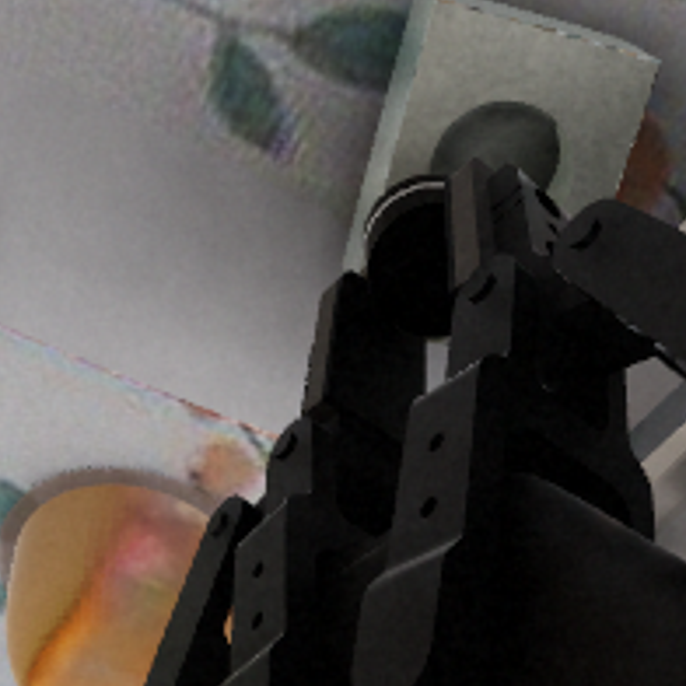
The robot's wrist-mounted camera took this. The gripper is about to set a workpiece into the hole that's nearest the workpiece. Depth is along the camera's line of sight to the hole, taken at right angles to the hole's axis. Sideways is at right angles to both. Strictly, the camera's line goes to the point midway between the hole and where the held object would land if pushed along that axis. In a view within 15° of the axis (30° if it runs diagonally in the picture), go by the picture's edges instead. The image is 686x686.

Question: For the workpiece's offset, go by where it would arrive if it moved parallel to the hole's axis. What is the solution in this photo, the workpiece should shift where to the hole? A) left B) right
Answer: B
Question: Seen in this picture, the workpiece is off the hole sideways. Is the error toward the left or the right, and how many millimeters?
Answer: Toward the left, 20.0 mm
